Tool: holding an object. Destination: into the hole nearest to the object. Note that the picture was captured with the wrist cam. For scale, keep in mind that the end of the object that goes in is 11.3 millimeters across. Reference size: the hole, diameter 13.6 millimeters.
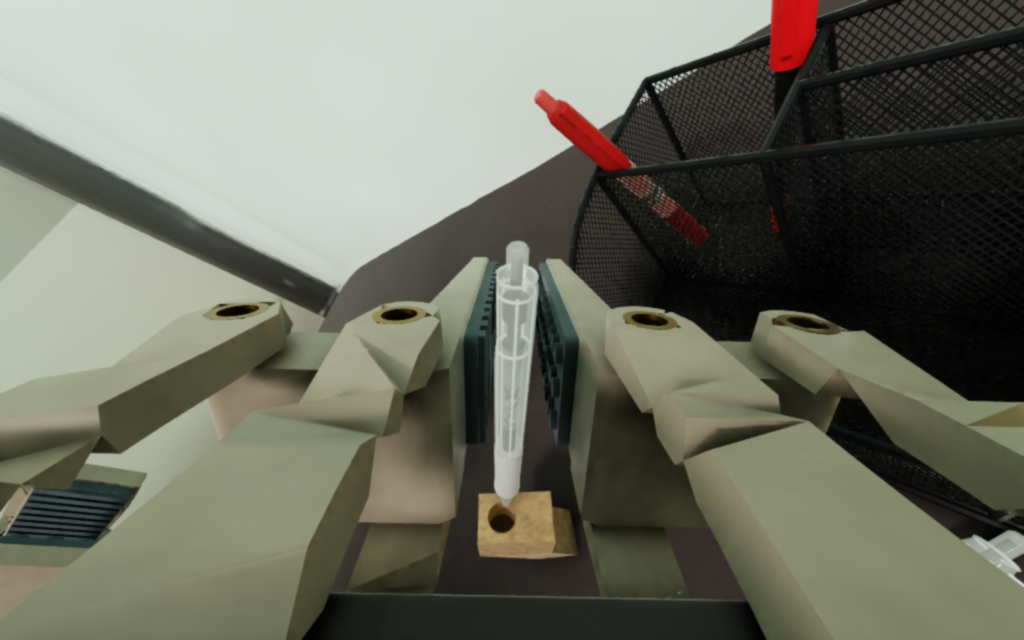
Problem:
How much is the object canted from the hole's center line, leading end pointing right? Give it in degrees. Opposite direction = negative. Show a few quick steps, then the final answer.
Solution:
Leading end at (506, 502)
50 mm back along its center line: (508, 452)
If it were straight, that would be at (506, 458)
The difference has a component of 2.4 px right
At about 2.48 px/mm, that's 2.4 / 2.48 = 1.0 mm
Its rear end leans asin(1.0 / 50) = 1° that way, so its leading end points left
Final answer: -1

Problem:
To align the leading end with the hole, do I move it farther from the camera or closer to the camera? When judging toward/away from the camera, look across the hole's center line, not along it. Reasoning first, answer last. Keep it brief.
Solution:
Leading end at (506, 502), hole at (501, 517)
Gap along the axis ≈ 1.0 mm
Pushed straight in, it lands at (506, 502)
Its miss has a component of 14.1 px farther from the camera
Scale that way ≈ 2.19 px/mm
Offset = 14.1 / 2.19 = 6.4 mm
Final answer: Closer

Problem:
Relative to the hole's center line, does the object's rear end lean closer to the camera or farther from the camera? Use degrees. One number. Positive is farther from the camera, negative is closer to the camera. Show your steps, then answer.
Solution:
If it were straight, the object would be seen about 18° from end-on
It's seen about 21° from end-on
Its rear end leans 21 - 18 = 3° farther from the camera, so its leading end points closer to the camera
Final answer: 3

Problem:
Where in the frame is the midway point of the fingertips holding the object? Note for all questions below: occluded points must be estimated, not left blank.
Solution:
(516, 295)

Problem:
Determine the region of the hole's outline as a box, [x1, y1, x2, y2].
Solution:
[487, 502, 515, 532]

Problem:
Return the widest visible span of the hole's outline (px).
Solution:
31

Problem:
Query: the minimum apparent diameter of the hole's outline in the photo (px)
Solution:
28

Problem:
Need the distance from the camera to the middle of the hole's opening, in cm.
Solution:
19.9 cm

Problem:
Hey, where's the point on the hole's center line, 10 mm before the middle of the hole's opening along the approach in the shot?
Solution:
(501, 510)

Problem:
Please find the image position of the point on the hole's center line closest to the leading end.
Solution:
(501, 516)
